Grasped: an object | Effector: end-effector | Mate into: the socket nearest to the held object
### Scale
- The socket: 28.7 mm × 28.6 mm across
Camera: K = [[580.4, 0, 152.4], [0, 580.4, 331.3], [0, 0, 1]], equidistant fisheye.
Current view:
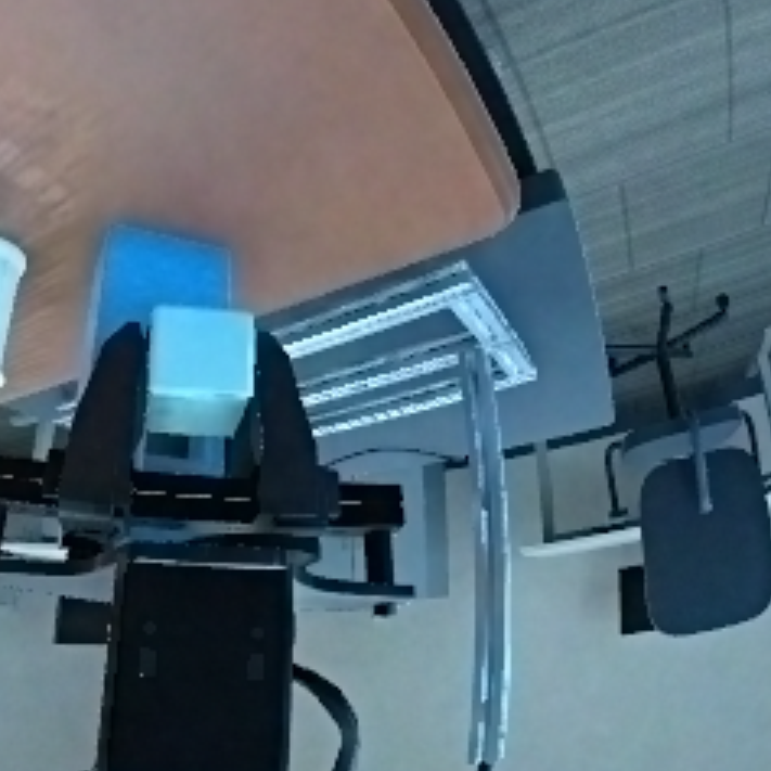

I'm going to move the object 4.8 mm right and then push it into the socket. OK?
No. That move goes the wrong way. Swing the object's back end 13° right and 6° down in the image, pivoting on its leading end. Shift the object 4.8 mm left. Then guide it straight in.
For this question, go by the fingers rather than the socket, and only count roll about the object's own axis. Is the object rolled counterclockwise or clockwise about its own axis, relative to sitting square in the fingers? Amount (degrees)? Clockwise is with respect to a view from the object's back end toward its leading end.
counterclockwise, 1°
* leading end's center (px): [193, 393]
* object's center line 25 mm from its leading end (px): [203, 348]
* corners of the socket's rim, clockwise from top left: [117, 354], [208, 371], [203, 461], [106, 447]
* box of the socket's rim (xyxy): [106, 354, 208, 461]
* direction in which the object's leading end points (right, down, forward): [-0.03, 0.52, 0.86]
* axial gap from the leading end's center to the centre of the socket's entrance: 16.5 mm
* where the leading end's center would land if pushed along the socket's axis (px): [175, 411]
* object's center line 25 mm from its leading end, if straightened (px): [228, 360]
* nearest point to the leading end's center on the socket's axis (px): [176, 390]
